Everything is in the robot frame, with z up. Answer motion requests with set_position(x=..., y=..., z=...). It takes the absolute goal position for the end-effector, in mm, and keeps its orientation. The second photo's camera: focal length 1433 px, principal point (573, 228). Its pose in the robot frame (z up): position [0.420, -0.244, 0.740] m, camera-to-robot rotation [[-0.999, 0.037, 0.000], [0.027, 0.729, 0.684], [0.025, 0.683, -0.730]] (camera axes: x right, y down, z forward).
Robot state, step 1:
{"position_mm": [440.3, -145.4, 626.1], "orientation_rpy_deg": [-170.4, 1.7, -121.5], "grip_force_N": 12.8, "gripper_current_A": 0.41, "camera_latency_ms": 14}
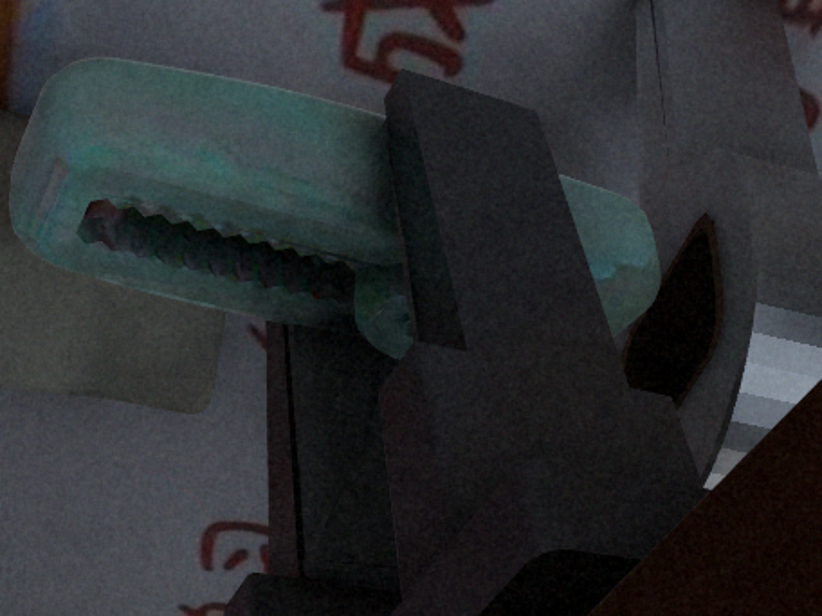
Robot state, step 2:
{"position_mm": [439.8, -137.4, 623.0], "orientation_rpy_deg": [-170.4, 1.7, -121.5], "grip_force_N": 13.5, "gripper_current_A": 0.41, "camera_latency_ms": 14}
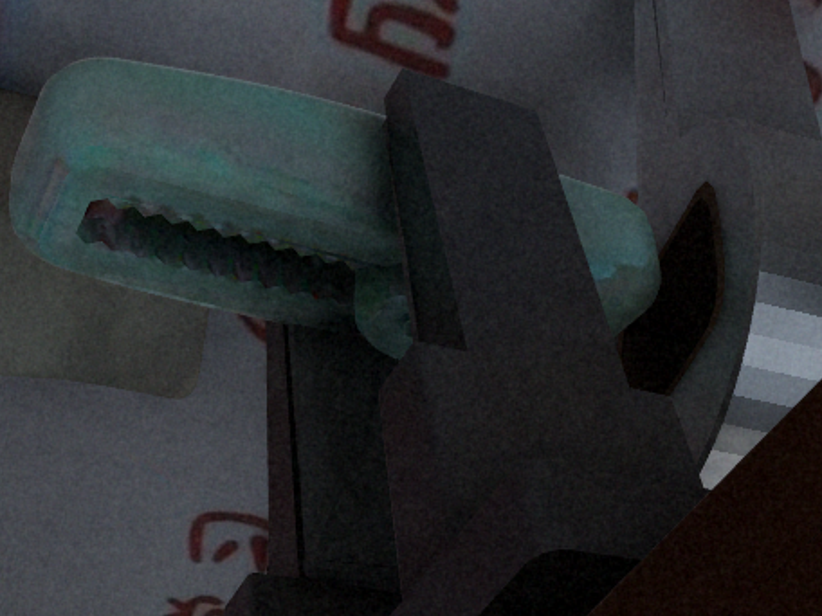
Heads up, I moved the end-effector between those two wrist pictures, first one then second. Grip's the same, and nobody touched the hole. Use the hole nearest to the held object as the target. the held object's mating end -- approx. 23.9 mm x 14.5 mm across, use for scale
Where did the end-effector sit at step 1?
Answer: [440.3, -145.4, 626.1]
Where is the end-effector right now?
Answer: [439.8, -137.4, 623.0]
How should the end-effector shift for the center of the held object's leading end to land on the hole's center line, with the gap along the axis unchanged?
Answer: set_position(x=440.4, y=-135.8, z=624.2)
